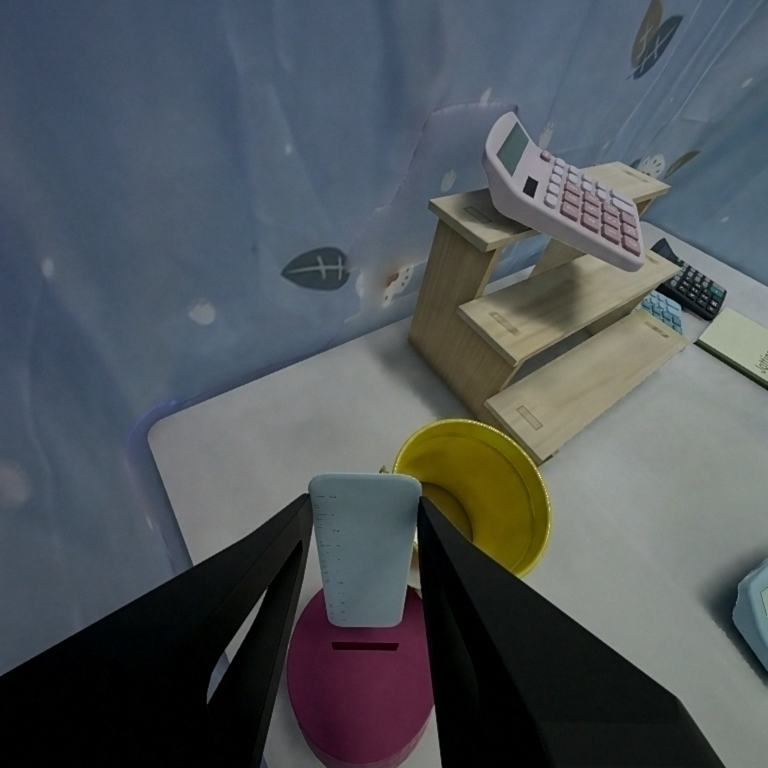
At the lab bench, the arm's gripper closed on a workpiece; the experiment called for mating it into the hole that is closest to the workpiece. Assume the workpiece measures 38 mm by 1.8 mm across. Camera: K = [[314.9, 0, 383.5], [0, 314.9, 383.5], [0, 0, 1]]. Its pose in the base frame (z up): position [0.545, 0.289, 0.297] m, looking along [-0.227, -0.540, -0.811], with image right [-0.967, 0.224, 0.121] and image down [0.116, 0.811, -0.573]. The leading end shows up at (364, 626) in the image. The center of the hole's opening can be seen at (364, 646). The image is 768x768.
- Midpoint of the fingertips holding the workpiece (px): (365, 509)
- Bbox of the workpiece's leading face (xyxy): [335, 623, 393, 628]
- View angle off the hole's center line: 20°
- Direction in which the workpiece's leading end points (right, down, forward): [-0.03, 0.83, 0.56]
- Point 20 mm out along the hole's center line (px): (364, 630)
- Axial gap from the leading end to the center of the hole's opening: 33.1 mm
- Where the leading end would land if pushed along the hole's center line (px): (365, 652)
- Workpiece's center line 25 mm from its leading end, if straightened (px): (364, 602)
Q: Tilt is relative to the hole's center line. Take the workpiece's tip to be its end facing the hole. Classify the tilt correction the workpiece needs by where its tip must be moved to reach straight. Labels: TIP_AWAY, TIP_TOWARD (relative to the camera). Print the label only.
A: TIP_TOWARD
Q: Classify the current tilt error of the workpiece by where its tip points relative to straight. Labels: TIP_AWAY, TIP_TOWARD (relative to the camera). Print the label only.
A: TIP_AWAY
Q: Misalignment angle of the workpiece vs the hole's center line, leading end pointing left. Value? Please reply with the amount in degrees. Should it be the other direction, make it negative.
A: 1
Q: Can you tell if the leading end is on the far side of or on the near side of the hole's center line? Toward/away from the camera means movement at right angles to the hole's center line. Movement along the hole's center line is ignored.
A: Near side
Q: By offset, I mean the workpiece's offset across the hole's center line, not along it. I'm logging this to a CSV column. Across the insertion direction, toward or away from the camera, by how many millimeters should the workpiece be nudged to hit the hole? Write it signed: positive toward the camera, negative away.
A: -3.0
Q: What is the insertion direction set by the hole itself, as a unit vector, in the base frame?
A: [0.00, 0.42, -0.91]
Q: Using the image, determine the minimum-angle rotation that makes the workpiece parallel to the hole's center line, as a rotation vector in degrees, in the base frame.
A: [3, 0, 0]
